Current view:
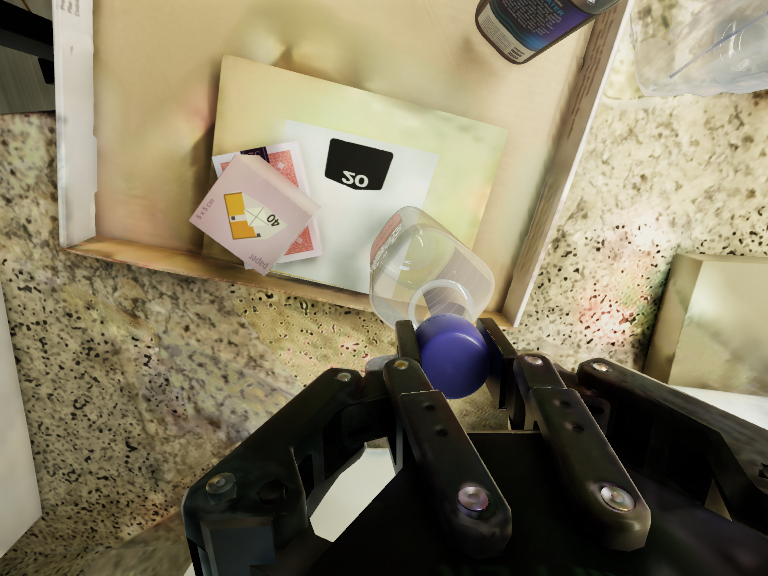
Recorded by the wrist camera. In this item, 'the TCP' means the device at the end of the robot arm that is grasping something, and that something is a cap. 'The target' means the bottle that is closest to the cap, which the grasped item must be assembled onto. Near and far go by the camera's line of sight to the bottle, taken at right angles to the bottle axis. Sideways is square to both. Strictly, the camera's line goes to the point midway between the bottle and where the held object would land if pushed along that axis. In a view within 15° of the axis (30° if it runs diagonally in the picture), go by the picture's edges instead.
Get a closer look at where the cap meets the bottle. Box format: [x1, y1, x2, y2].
[360, 270, 500, 410]
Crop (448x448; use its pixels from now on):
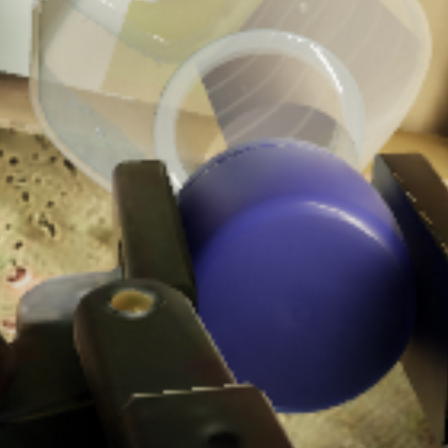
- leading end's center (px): [270, 237]
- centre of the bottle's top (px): [281, 179]
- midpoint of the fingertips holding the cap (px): [267, 220]
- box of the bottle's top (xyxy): [201, 104, 361, 251]
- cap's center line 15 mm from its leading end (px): [290, 287]
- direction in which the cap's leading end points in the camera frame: [-0.01, -0.27, 0.96]
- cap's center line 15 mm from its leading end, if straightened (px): [291, 292]
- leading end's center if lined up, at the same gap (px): [296, 213]
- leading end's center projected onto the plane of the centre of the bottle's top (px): [256, 202]
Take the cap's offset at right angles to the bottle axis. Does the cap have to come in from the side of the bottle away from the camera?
Yes
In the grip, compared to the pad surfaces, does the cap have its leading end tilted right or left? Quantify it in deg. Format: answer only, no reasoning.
0°
